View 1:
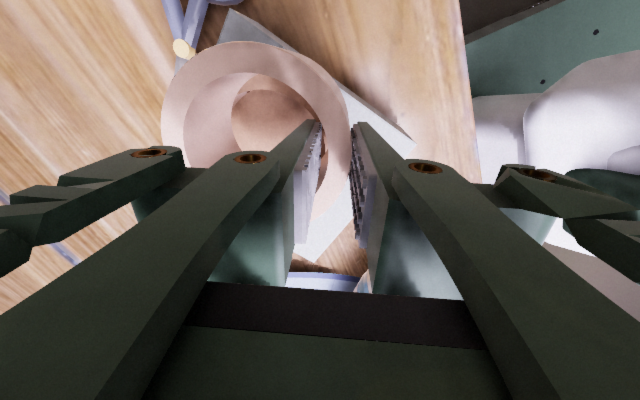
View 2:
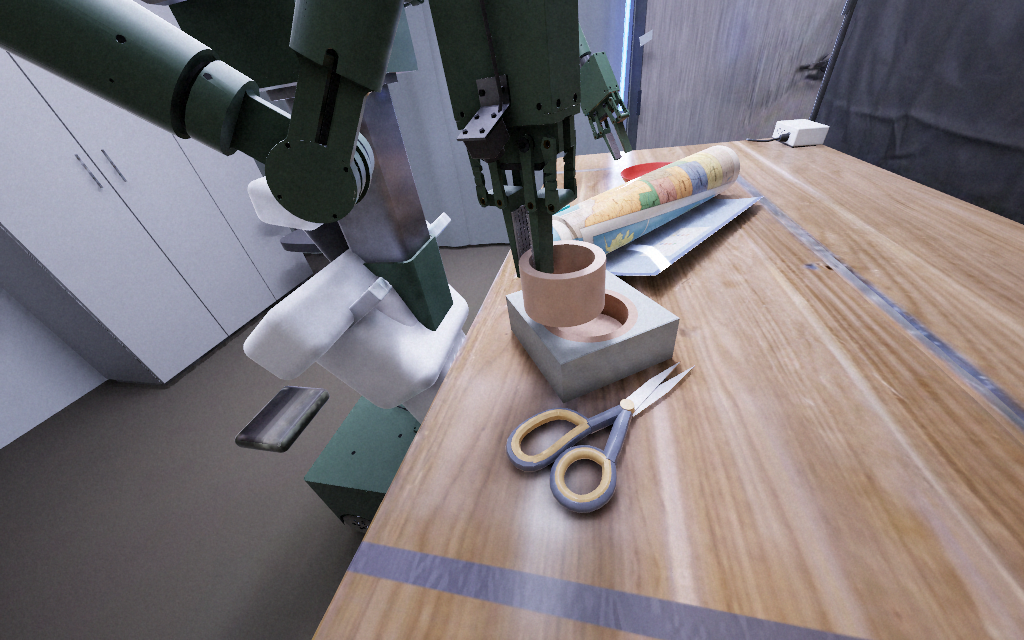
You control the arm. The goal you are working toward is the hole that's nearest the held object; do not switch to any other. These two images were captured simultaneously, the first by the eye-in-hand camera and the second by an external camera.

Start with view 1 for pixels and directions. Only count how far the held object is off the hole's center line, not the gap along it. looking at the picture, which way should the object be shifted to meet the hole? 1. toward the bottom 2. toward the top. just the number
1

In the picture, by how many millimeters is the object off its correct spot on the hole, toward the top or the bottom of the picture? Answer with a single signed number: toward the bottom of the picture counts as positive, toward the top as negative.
-22 mm

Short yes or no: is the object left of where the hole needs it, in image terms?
No

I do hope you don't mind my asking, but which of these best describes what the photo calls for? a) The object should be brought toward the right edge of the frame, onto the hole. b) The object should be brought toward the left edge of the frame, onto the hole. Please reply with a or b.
b

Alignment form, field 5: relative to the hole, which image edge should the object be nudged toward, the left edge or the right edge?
Left edge
